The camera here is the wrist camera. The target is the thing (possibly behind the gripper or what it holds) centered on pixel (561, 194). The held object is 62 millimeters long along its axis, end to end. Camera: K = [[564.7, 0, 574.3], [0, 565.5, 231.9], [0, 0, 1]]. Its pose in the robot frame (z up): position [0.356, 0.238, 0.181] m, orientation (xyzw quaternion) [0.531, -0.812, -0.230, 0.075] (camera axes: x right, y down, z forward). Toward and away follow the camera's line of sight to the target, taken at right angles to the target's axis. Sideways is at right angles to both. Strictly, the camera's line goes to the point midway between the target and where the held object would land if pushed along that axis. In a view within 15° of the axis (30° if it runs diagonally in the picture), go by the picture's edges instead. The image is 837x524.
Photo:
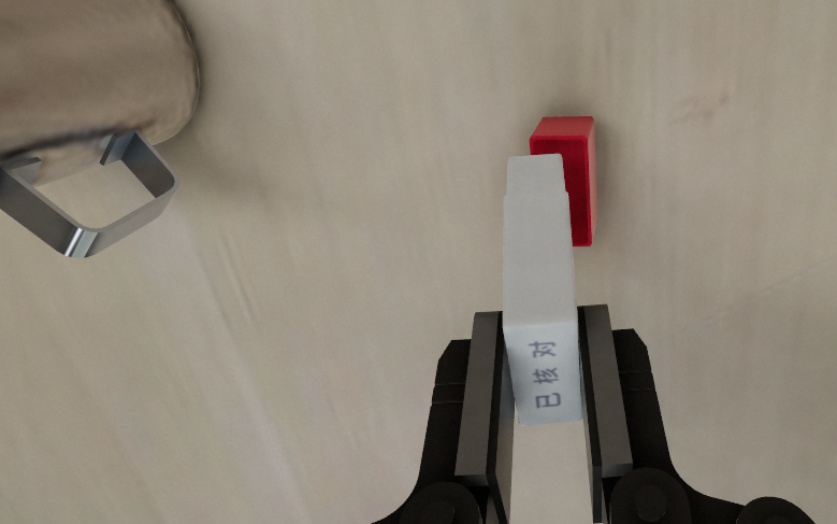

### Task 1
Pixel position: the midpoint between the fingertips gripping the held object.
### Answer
(545, 359)
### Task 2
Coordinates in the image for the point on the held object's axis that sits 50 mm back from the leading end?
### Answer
(544, 334)
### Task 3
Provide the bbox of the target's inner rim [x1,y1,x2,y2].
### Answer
[531, 138, 588, 244]
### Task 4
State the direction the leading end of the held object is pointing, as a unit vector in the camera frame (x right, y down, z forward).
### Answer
[-0.07, -0.62, 0.78]
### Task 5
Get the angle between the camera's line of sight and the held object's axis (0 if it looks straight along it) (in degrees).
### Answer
35.7°
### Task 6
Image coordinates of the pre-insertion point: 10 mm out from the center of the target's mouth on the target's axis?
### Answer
(556, 207)
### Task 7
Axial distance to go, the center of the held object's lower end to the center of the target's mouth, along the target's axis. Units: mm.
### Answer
9.6 mm
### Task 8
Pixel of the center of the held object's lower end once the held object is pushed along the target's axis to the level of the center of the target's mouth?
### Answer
(544, 192)
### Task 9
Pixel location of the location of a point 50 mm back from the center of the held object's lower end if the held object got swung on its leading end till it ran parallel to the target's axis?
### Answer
(498, 300)
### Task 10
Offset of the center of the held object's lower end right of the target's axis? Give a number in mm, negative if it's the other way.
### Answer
-4.9
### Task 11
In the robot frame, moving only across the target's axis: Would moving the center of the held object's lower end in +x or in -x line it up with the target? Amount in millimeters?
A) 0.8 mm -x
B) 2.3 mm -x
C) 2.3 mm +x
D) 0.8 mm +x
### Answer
B
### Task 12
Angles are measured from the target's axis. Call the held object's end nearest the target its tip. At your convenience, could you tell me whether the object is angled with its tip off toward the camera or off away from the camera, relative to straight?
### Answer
Toward
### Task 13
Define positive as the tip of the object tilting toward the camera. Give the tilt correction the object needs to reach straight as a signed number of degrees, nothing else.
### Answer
-6.9
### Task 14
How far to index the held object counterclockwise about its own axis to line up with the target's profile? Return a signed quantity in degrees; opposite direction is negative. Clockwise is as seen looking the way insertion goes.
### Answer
+1.1
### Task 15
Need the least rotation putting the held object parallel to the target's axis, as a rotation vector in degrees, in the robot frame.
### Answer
[-5, 15, 0]
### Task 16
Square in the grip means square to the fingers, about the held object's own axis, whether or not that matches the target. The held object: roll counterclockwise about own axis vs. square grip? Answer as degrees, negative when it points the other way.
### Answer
+0.4
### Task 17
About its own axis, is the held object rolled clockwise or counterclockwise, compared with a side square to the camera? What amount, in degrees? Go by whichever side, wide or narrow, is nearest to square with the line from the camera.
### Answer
counterclockwise, 2.6°
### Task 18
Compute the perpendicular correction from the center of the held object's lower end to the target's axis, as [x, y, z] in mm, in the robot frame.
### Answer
[-2.3, -4.7, 0.0]
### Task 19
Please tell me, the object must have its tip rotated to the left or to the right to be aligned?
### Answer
To the right.
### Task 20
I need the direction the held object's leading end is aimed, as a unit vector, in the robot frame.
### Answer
[0.26, 0.09, -0.96]
